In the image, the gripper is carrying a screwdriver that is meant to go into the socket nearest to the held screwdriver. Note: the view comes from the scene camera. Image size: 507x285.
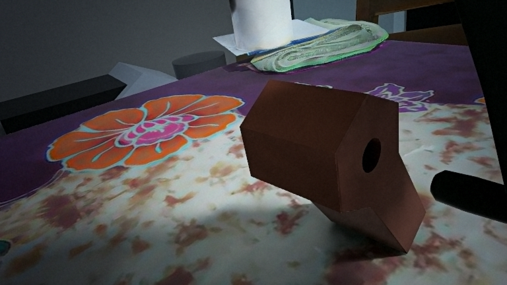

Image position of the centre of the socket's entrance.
(371, 155)
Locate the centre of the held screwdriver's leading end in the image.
(434, 183)
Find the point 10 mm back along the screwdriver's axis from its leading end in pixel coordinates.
(470, 194)
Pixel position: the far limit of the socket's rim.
(379, 157)
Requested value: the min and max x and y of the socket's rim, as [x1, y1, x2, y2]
[362, 137, 381, 172]
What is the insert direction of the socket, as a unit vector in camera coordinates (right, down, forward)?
[-0.70, -0.22, 0.68]
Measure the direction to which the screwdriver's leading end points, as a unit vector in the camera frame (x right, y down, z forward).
[-0.71, -0.23, 0.66]
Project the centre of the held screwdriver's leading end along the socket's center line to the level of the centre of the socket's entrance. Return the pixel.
(359, 161)
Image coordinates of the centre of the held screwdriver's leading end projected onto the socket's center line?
(445, 175)
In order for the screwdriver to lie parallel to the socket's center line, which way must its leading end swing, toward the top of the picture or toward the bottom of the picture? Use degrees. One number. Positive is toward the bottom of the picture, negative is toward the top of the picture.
0
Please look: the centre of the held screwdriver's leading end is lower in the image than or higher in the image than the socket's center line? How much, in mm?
Lower, 3 mm
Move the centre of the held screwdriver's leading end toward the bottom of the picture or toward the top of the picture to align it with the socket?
Up
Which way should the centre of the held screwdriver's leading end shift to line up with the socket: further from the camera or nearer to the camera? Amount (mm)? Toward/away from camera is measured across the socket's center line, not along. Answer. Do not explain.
Further, 8 mm
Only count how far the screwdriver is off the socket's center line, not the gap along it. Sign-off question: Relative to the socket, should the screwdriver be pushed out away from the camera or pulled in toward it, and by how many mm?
Out away from the camera, 8 mm
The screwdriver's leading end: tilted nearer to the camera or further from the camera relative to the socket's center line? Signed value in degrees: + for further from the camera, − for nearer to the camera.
-1
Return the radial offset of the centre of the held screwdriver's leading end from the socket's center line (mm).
9 mm
